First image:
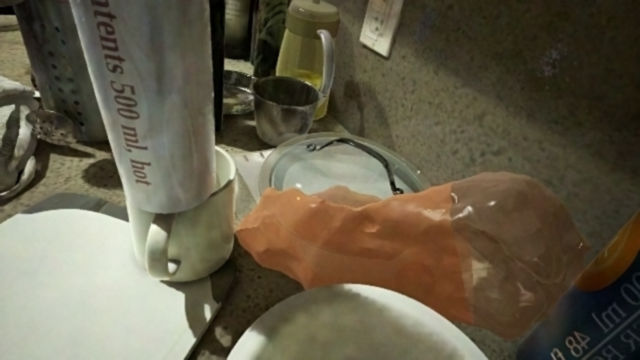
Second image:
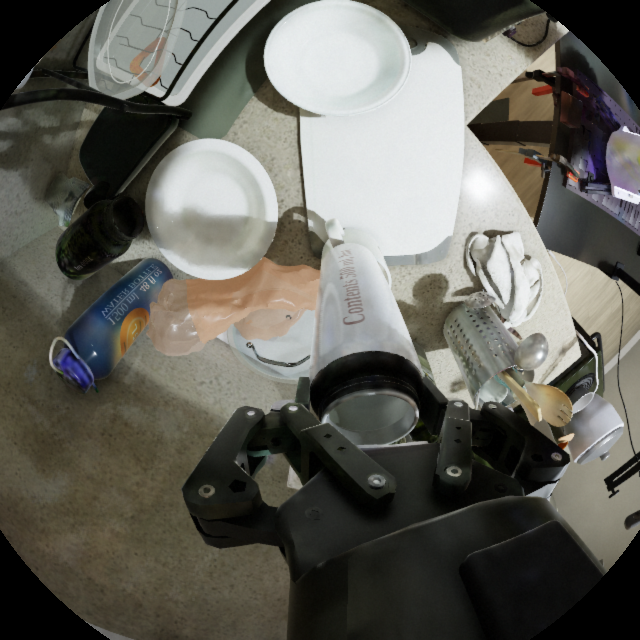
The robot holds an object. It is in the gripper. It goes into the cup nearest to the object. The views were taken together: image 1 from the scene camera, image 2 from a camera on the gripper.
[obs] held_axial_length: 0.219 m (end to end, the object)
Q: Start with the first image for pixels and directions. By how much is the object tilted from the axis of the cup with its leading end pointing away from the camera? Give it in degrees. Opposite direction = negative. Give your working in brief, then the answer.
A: If it were straight, the object would be seen about 51° from end-on
It's seen about 49° from end-on
Its back end leans 51 - 49 = 2° toward the camera, so its leading end points away from the camera
=> 2
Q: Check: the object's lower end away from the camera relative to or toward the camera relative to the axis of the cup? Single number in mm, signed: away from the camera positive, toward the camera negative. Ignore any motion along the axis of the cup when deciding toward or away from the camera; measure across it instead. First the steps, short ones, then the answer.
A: The first image: leading end at (171, 182), cup at (181, 167)
The second image: leading end at (349, 270), cup at (355, 285)
Let g be the gap along the axis, d the offset away from the first image's camera, and s the offset to the right in the first image
s ≈ -8.3 mm
In the first image it looks -11.6 mm out along the axis: 0.8 g + 0.6 d + 0.01 s = -11.6
In the second image it looks -4.7 mm across the axis (right is positive): 0.5 d - 0.87 s = -4.7
Solving: g = 3.5 mm, d = -23.8 mm
=> -23.8
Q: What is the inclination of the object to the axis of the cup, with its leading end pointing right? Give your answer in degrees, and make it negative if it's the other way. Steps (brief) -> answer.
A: Leading end at (171, 182)
50 mm back along its center line: (163, 131)
If it were straight, that would be at (167, 129)
The difference has a component of 3.5 px left
At about 1.48 px/mm, that's 3.5 / 1.48 = 2.4 mm
Its back end leans asin(2.4 / 50) = 3° that way, so its leading end points right
=> 3
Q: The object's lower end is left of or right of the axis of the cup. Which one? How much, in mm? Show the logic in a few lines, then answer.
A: Leading end at (171, 182), cup at (181, 167)
Gap along the axis ≈ 3.3 mm
Pushed straight in, it lands at (172, 185)
Its miss has a component of 10.6 px left
Scale that way ≈ 1.27 px/mm
Offset = 10.6 / 1.27 = 8.3 mm
=> left, 8.3 mm
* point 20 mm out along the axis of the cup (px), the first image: (180, 148)
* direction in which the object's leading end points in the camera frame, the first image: [-0.14, 0.75, 0.65]
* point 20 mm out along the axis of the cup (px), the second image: (356, 293)
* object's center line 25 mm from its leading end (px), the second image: (350, 278)
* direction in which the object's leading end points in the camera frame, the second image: [0.04, -0.54, 0.84]
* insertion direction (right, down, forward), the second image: [0.05, -0.59, 0.80]
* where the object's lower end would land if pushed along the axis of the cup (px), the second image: (349, 268)
